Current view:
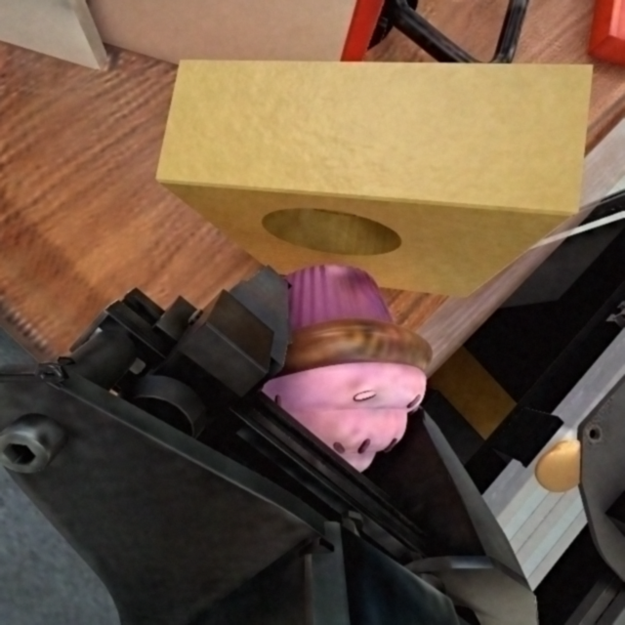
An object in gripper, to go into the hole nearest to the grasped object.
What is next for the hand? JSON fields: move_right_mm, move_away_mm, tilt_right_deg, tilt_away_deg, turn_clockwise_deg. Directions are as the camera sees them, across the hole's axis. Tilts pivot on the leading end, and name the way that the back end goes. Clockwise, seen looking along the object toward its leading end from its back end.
{"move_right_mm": -0.2, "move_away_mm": -6.6, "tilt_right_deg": -13, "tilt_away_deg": 17, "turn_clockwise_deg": 0}
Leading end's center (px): [323, 287]
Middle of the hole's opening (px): [330, 235]
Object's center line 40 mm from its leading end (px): [336, 425]
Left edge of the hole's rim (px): [262, 224]
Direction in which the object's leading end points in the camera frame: [-0.08, -0.93, 0.37]
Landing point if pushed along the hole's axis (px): [330, 242]
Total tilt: 21°
